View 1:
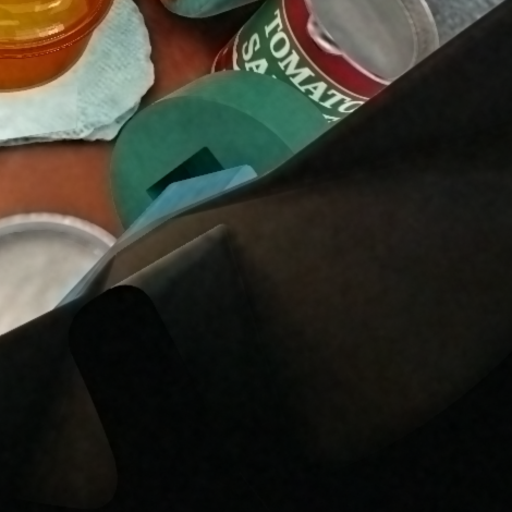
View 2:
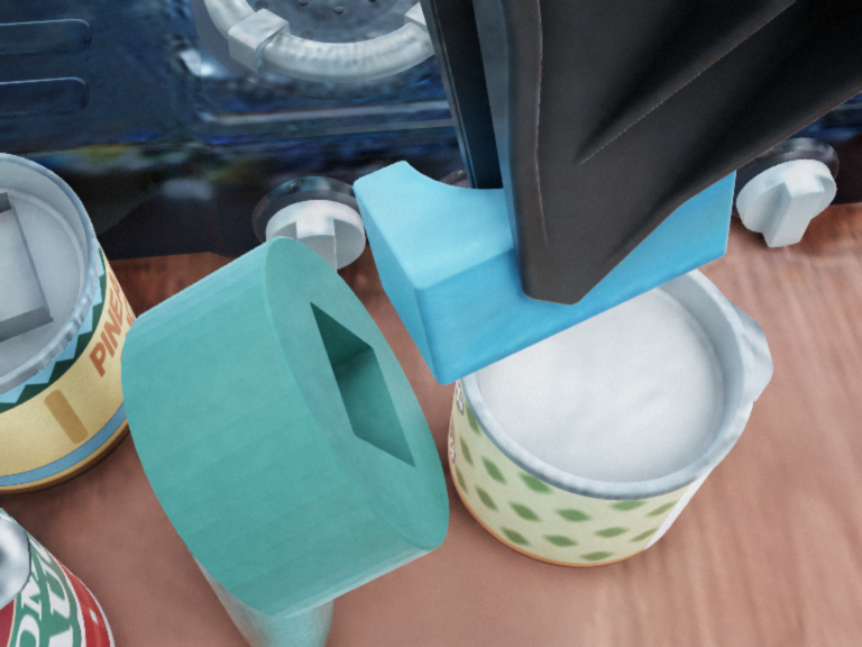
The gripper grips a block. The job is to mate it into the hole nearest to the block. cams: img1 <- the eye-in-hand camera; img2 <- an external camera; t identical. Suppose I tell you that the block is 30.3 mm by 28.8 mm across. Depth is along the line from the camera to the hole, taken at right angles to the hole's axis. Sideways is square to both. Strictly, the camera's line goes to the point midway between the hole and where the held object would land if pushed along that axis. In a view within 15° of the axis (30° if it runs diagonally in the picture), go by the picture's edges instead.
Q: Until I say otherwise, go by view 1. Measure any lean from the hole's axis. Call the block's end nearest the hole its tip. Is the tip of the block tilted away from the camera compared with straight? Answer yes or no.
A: no
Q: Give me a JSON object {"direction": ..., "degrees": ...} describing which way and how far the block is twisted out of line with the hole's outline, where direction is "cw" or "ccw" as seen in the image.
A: {"direction": "cw", "degrees": 9.7}
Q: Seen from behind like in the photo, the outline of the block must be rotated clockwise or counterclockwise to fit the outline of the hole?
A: counterclockwise
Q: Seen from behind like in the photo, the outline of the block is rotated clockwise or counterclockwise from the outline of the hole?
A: clockwise
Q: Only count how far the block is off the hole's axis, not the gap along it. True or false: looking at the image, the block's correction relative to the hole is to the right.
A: False
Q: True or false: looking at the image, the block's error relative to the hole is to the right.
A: True
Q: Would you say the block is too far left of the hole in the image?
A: No
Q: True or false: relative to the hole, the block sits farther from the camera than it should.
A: False
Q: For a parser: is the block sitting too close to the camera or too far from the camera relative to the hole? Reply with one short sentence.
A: It is too close to the camera.
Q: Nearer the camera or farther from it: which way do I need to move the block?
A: Farther from it.
